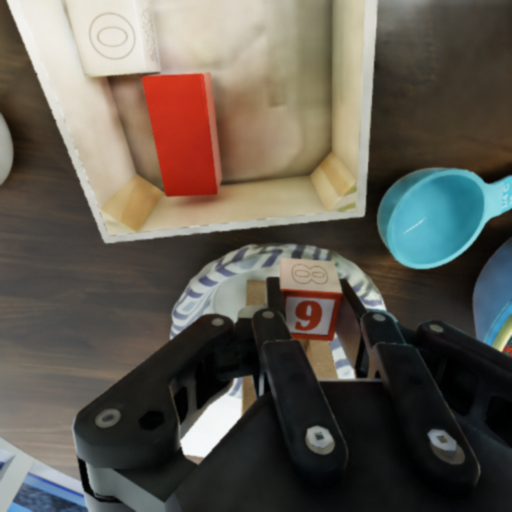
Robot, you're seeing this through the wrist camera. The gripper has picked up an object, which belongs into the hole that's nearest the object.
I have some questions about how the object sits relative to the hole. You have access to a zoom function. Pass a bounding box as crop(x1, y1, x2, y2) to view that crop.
crop(230, 270, 400, 440)
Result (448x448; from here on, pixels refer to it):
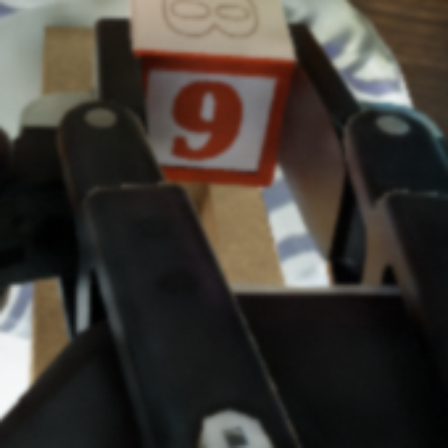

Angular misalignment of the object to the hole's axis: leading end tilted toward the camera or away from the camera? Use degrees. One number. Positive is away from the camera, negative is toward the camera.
0

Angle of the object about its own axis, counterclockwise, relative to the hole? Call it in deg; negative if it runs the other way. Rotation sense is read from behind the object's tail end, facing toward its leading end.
-3

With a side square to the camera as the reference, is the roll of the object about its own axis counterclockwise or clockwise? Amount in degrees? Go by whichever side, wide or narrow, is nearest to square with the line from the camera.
counterclockwise, 10 deg

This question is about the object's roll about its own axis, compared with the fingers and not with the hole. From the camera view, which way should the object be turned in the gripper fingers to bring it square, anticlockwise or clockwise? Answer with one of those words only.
anticlockwise

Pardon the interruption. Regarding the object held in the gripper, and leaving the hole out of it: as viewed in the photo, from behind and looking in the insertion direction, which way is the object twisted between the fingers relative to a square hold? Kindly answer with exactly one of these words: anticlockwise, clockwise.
clockwise

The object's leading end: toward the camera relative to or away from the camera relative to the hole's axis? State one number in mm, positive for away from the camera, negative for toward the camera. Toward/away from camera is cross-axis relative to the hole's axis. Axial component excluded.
2.3
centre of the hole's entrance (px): (150, 230)
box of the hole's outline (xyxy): [80, 176, 229, 292]
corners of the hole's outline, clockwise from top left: (80, 176), (208, 181), (229, 292), (82, 286)
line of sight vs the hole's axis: 43 deg
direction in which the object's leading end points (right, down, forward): [-0.04, 0.86, 0.51]
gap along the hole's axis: 27.9 mm
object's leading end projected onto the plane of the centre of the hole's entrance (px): (174, 227)
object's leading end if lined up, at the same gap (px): (164, 133)
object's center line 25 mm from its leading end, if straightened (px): (208, 29)
